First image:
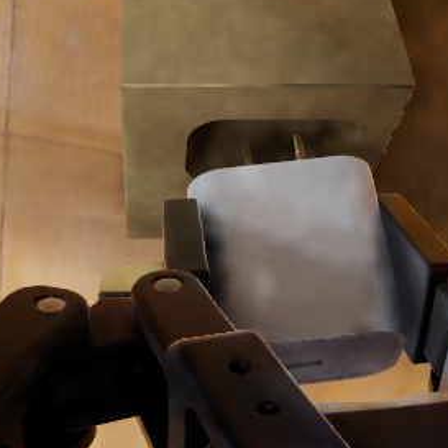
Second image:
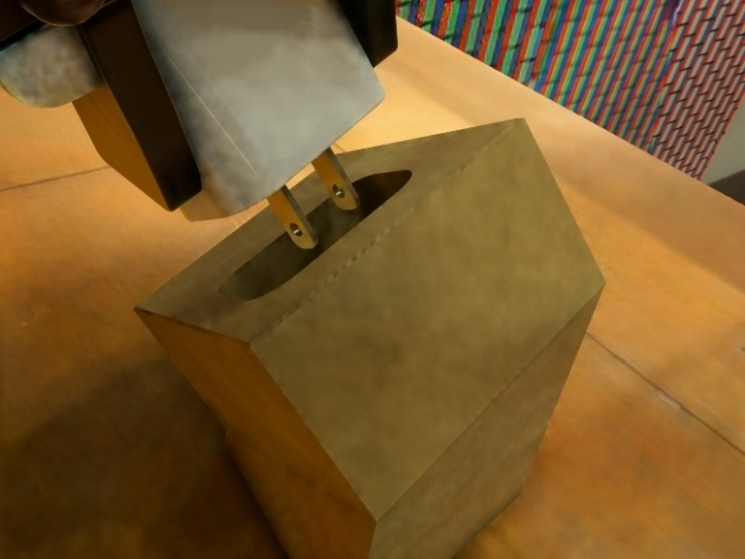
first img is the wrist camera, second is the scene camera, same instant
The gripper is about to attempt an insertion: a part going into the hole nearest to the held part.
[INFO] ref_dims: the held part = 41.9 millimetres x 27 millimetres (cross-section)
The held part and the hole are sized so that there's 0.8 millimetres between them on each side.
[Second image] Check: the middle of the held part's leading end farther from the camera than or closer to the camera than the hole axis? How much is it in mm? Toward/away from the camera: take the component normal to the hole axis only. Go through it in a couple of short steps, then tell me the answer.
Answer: The second image: leading end at (331, 226), hole at (314, 232)
The first image: leading end at (271, 140), hole at (272, 153)
Let g be the gap along the axis, d the offset away from the second image's camera, and s the offset to the right in the second image
s ≈ 3.4 mm
In the second image it looks -1.0 mm out along the axis: 0.97 g + 0.25 d = -1.0
In the first image it looks 0.2 mm across the axis (right is positive): -0.57 d - 0.82 s = 0.2
Solving: g = 0.3 mm, d = -5.2 mm
Answer: closer, 5.2 mm
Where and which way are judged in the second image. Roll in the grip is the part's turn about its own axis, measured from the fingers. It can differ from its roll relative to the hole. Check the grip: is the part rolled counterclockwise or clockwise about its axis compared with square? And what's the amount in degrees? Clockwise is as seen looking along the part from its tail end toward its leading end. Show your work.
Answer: Across its leading end, its midline runs from (307, 248) to (354, 205)
Square in the fingers, that would run from (304, 248) to (357, 205)
So it's rolled about 9° counterclockwise
Answer: counterclockwise, 9°
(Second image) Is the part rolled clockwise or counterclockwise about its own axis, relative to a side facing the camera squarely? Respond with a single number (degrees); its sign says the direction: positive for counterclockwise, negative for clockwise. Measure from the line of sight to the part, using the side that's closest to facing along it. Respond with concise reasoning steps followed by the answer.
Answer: Across its leading end, its midline runs from (307, 248) to (354, 205)
Square to the camera, that would run from (299, 246) to (363, 207)
So it's rolled about 33° counterclockwise
Answer: 33
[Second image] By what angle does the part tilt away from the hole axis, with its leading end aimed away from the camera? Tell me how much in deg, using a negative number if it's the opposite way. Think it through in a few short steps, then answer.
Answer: If it were straight, the part would be seen about 75° from end-on
It's seen about 71° from end-on
Its tail end leans 75 - 71 = 4° closer to the camera, so its leading end points farther from the camera
Answer: 4
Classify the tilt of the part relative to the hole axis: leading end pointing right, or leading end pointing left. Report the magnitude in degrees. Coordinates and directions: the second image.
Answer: left, 1°
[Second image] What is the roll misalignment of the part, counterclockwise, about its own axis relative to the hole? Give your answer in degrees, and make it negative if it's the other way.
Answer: 9
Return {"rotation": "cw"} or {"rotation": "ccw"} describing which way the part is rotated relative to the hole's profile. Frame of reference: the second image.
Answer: {"rotation": "ccw"}
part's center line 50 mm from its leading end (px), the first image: (298, 330)
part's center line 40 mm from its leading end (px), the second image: (216, 37)
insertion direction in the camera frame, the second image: [0.50, 0.79, 0.34]
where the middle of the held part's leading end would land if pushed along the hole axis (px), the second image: (332, 228)
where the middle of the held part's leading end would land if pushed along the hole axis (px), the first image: (271, 139)
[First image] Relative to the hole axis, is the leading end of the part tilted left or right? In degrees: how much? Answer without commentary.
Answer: left, 1°
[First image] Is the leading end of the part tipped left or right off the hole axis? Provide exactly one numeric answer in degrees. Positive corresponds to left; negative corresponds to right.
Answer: 1
